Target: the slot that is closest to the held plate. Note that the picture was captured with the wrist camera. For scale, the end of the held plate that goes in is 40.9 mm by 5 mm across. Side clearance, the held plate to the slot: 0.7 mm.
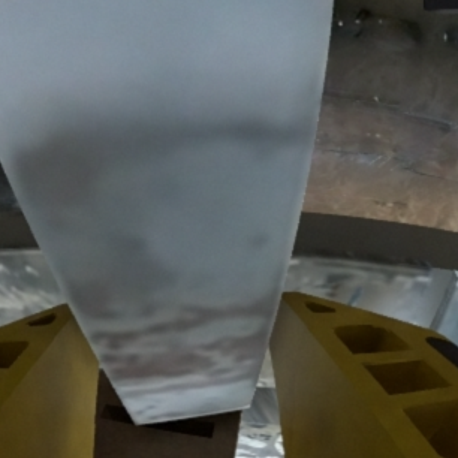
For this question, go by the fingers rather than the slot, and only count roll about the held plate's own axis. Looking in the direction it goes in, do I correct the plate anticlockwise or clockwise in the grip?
clockwise
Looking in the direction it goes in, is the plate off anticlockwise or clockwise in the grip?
anticlockwise
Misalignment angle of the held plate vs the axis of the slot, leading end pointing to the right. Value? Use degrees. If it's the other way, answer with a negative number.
1
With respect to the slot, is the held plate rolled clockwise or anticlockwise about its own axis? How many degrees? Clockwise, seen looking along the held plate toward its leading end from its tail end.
20 degrees anticlockwise
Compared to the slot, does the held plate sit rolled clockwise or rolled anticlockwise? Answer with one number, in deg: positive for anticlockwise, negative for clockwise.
20
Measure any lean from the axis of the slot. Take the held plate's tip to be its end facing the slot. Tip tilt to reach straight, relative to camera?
10° toward the camera.
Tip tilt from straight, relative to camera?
10° away from the camera.
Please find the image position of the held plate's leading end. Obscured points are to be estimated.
(192, 411)
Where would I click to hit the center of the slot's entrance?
(156, 421)
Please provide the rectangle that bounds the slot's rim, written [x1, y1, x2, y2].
[99, 403, 215, 438]
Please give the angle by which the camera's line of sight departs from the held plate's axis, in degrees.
21
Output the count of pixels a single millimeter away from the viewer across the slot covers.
2.4
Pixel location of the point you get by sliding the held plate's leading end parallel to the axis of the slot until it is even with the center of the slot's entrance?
(192, 417)
